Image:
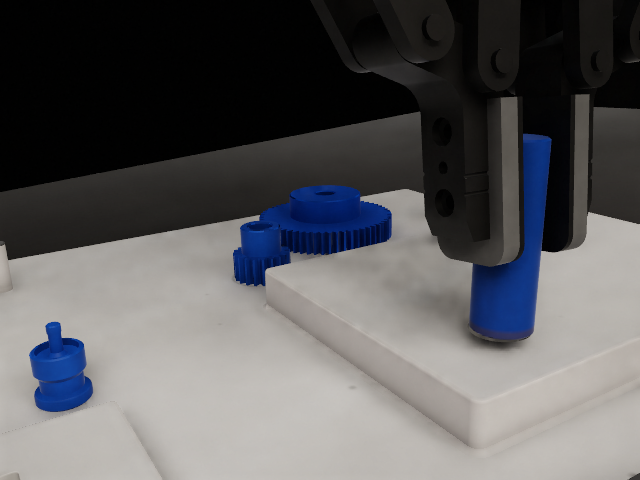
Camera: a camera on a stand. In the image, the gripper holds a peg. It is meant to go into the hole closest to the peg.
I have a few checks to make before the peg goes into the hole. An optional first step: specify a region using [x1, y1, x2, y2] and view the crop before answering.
[440, 240, 600, 400]
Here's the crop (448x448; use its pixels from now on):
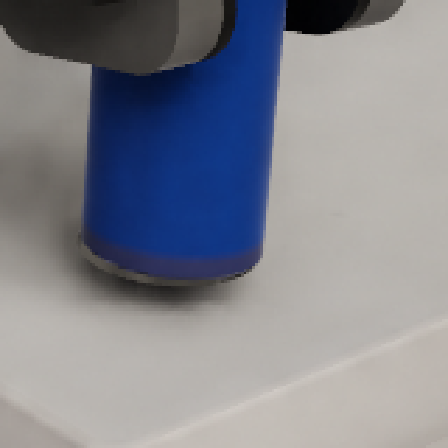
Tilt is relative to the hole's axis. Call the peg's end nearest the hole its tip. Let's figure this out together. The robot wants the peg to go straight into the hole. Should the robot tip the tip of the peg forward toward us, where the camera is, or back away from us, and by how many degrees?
Back away from us, 3 degrees.
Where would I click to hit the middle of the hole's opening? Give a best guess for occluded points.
[166, 246]
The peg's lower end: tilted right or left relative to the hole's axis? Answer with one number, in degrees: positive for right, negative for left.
-1
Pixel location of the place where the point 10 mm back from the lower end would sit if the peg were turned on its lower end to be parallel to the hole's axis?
[176, 145]
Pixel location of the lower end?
[170, 246]
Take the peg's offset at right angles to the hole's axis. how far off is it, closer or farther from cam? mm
closer, 9.1 mm
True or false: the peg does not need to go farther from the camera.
False
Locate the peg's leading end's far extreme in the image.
[172, 215]
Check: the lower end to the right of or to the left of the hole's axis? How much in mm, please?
0.4 mm right
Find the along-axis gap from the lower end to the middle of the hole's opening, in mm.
4.1
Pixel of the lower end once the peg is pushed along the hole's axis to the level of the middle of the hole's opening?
[168, 287]
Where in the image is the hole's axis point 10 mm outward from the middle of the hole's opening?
[172, 150]
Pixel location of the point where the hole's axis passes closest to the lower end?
[168, 206]
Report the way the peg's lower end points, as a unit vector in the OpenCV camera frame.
[0.00, 0.97, 0.26]
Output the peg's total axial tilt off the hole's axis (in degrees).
3
